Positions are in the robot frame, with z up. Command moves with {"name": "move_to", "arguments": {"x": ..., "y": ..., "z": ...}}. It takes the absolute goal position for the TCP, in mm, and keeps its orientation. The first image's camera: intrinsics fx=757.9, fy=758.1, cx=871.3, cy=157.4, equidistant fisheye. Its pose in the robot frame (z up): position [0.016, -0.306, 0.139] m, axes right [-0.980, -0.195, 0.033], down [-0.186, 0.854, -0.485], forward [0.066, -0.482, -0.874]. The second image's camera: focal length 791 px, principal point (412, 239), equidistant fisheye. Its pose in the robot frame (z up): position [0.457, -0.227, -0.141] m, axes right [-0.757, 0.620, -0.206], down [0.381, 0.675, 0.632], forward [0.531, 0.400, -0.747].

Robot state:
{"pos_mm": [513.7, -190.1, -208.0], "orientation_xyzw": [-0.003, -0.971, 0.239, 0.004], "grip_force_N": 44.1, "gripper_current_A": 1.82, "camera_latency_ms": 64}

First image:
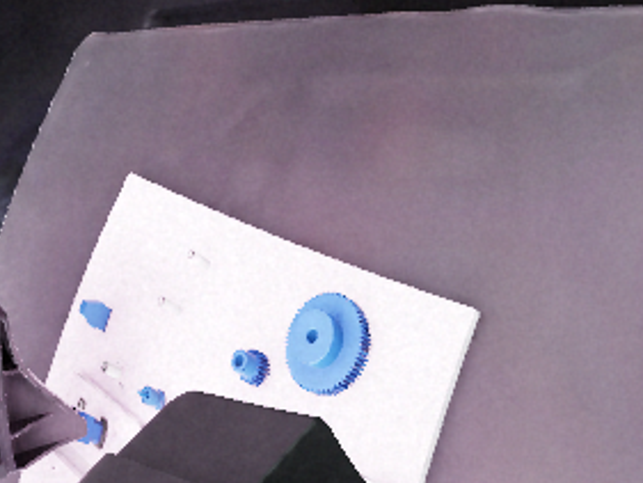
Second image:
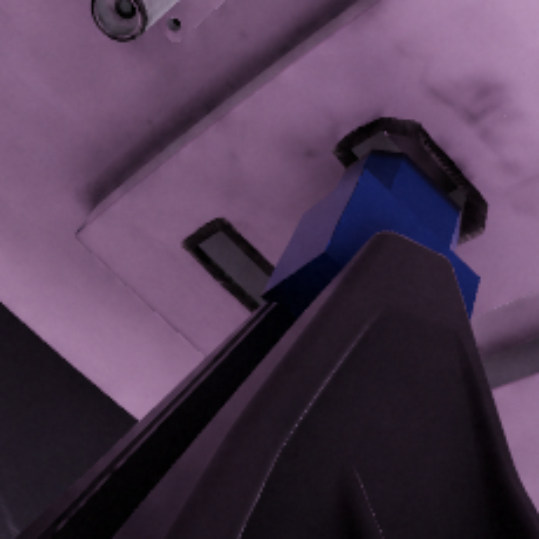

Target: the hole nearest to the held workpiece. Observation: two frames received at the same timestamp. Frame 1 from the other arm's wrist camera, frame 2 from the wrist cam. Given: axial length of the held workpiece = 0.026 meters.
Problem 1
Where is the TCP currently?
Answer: [513.7, -190.1, -208.0]
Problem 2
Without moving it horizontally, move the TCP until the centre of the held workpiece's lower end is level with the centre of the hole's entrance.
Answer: {"name": "move_to", "arguments": {"x": 513.7, "y": -190.1, "z": -210.9}}
